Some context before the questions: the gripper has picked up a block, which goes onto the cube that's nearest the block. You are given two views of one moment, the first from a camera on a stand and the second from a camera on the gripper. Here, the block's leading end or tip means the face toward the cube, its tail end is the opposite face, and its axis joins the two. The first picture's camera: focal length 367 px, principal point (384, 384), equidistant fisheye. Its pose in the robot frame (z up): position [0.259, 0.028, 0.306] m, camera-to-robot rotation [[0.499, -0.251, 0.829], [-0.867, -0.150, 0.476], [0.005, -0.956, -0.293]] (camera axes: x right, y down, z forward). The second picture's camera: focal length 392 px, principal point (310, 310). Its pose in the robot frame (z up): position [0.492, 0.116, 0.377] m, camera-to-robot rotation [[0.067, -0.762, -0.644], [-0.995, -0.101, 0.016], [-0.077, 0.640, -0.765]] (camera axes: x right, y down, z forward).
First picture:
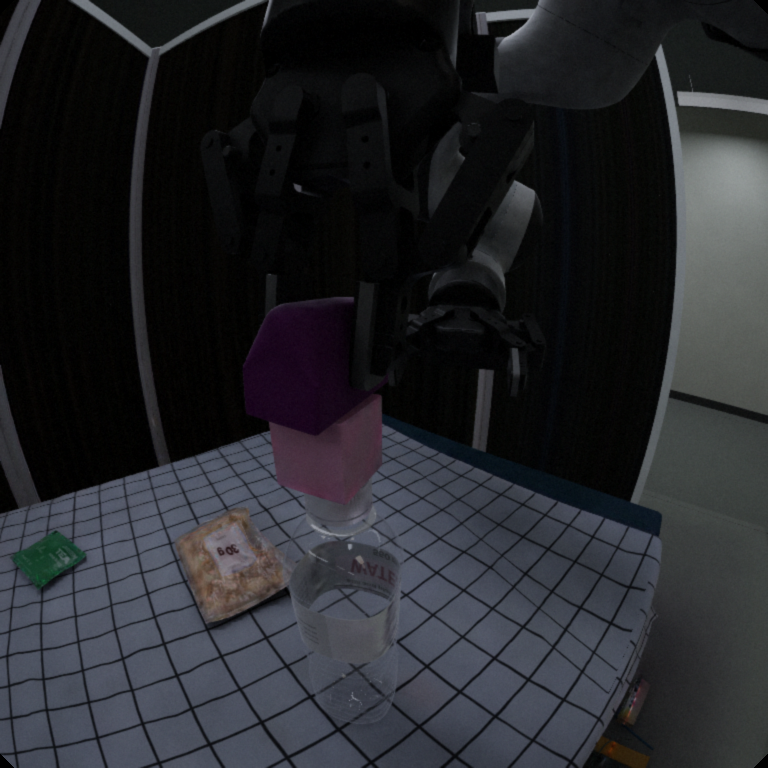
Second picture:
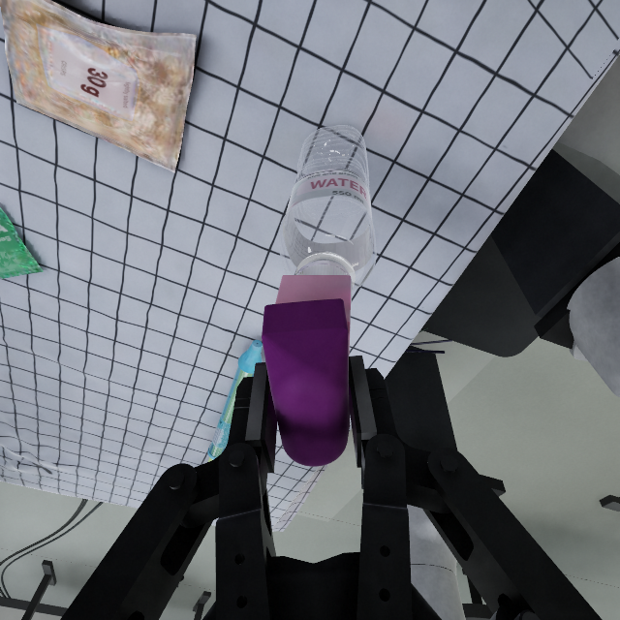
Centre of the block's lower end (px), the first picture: (324, 395)
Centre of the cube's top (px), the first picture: (326, 401)
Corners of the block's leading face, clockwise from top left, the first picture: (243, 413), (329, 368), (388, 381), (317, 437)
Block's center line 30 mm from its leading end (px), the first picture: (327, 321)
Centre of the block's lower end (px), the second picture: (309, 355)
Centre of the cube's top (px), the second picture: (311, 351)
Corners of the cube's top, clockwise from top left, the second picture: (268, 320), (350, 321), (349, 379), (277, 377)
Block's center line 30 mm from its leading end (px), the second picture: (311, 413)
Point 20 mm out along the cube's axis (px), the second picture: (307, 387)
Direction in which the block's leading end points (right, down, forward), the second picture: [-0.02, -0.65, 0.76]
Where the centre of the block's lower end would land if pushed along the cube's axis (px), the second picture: (309, 351)
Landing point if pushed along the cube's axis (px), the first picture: (324, 401)
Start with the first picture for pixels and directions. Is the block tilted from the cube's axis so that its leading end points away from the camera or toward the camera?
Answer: Away
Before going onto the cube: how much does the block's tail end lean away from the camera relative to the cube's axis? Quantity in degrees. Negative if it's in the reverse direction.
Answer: -4
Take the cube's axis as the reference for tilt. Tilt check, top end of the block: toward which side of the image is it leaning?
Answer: Right
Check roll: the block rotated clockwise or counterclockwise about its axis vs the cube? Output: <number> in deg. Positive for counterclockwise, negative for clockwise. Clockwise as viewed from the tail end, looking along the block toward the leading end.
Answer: 2
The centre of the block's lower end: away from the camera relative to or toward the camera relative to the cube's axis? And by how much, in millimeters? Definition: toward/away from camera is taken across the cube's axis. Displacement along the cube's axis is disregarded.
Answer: Away, 0.2 mm
